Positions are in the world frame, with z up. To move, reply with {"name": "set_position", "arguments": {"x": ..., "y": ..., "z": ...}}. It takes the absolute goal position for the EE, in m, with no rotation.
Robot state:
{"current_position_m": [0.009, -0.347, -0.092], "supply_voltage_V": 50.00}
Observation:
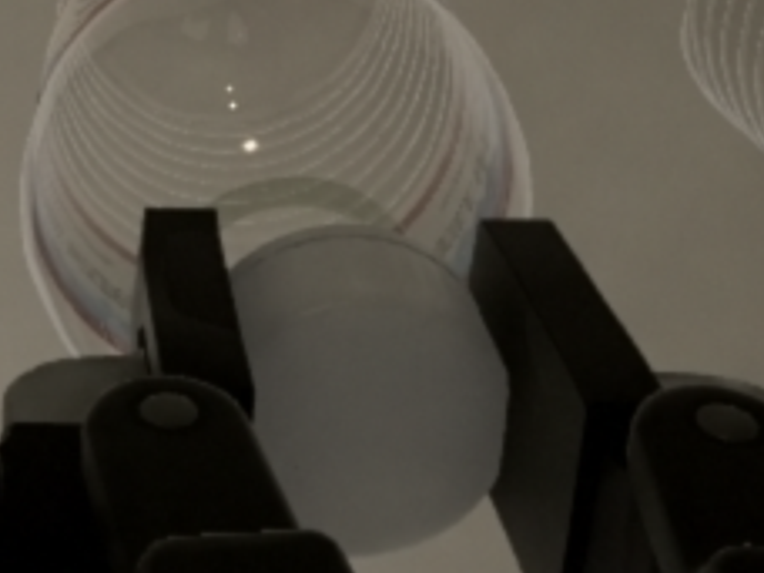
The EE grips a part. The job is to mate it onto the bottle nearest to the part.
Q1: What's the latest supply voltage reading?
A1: 50.00 V

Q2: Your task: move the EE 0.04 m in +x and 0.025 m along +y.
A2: {"name": "set_position", "arguments": {"x": 0.049, "y": -0.322, "z": -0.092}}
